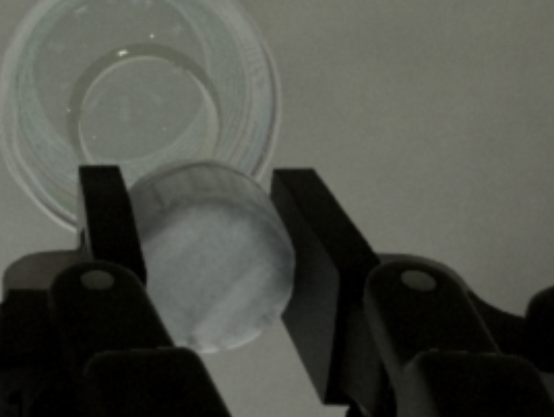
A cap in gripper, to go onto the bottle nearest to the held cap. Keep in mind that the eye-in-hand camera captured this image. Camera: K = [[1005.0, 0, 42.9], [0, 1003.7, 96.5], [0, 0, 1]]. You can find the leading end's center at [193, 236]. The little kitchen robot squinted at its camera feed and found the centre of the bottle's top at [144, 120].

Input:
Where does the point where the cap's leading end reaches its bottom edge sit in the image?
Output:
[189, 309]
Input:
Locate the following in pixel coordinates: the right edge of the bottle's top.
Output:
[223, 121]
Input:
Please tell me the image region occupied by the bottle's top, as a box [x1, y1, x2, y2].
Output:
[66, 42, 223, 198]
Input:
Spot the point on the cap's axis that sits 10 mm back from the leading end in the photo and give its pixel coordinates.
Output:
[204, 265]
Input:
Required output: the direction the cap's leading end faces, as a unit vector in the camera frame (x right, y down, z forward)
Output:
[-0.02, -0.33, 0.94]
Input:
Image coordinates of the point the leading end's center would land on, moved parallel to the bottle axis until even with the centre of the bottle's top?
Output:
[182, 210]
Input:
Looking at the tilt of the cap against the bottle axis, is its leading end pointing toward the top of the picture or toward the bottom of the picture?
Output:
up
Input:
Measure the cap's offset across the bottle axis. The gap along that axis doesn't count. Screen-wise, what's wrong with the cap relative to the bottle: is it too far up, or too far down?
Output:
It's too far down on the screen.
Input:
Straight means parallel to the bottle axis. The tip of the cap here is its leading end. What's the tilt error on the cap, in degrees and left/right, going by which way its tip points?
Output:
4.2° left
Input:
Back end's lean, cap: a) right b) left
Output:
a
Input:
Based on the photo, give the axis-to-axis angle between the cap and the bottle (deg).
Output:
15.6
